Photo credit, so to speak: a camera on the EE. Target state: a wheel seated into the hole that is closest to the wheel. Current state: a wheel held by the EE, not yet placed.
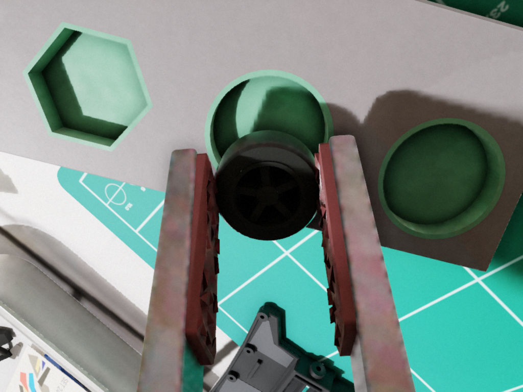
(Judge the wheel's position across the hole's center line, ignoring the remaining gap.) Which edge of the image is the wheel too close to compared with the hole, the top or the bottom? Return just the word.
bottom
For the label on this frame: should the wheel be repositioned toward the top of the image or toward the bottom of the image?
Top
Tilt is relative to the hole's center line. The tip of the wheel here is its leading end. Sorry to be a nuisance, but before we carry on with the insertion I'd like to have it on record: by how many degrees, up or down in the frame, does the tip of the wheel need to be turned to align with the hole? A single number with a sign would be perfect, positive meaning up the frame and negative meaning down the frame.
-7°
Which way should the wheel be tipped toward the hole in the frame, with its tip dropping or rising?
dropping
